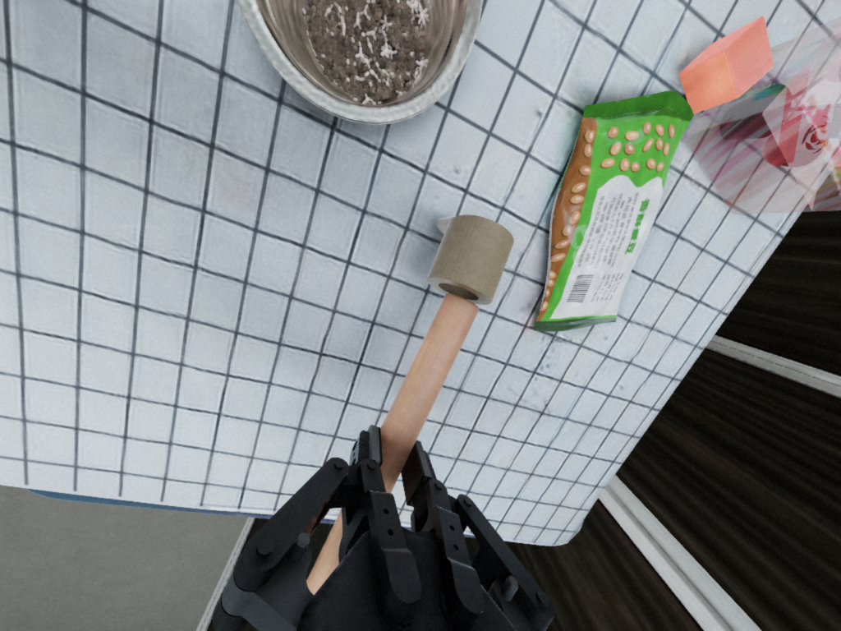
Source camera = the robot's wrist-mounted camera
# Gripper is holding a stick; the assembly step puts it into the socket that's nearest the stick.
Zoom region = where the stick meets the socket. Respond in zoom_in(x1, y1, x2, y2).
zoom_in(380, 250, 550, 420)
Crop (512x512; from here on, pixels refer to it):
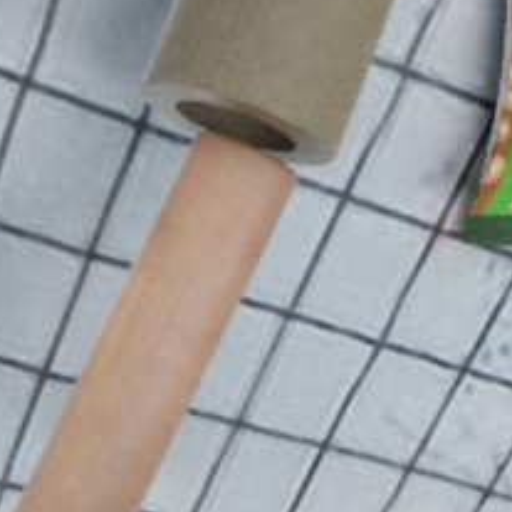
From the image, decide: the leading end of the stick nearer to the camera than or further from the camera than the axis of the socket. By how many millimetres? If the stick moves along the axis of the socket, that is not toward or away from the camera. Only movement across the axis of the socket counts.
Can't tell exactly from this view: probably between 4 mm nearer and 8 mm further. I'd look again from closer, or from another side.
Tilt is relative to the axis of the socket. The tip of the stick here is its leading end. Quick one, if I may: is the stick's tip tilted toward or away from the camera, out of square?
Toward
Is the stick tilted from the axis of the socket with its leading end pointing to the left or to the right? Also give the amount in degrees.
right, 5.0 degrees
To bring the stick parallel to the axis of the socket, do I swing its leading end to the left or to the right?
left
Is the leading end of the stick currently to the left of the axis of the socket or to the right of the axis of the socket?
right
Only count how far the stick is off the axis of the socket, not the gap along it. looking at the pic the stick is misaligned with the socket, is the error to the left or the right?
to the right
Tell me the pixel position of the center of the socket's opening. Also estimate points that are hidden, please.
(234, 127)
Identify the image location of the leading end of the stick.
(249, 151)
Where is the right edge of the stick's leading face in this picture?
(300, 175)
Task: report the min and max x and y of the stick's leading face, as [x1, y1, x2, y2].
[200, 127, 300, 175]
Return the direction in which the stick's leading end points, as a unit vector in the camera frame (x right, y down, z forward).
[0.44, -0.90, 0.01]
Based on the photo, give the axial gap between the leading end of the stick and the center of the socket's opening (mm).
3 mm
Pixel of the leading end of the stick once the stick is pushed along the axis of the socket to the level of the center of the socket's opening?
(254, 139)
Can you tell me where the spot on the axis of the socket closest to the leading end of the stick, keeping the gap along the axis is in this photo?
(230, 140)
